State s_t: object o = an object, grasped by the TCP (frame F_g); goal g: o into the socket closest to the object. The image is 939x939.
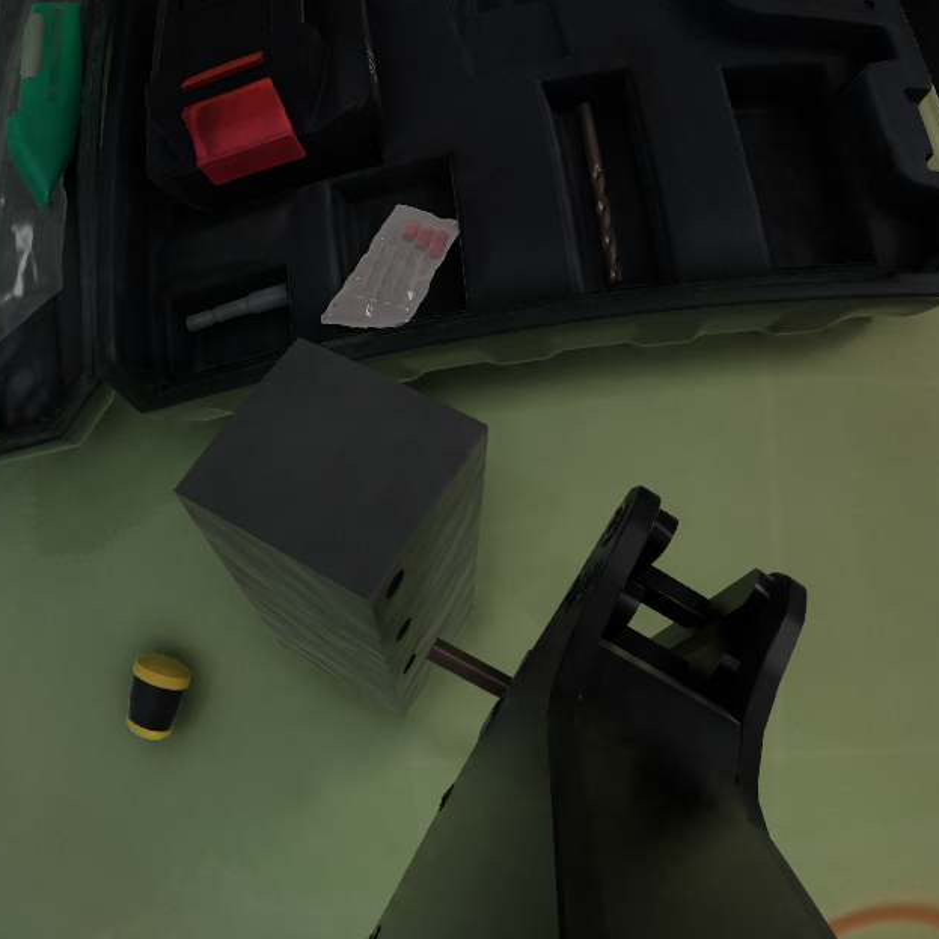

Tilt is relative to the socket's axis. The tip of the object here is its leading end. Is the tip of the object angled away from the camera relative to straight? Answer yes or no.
no

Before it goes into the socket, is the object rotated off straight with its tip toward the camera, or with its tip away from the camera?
It's rotated with its tip toward the camera.

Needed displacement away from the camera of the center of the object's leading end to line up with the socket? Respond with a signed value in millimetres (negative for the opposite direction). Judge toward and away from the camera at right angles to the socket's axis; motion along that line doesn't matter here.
0

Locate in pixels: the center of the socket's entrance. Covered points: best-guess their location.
(403, 630)

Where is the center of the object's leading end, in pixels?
(431, 647)

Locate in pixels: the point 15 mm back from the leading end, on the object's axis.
(493, 681)

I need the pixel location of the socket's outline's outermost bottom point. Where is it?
(396, 642)

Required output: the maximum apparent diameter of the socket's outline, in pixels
29 px

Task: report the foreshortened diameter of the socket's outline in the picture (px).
6 px

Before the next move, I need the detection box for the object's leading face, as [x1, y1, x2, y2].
[425, 636, 437, 658]

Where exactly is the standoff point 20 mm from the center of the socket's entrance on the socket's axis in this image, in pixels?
(485, 677)

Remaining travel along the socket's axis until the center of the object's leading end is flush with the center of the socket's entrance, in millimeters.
7 mm

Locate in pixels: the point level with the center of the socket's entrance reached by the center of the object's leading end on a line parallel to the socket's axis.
(402, 631)
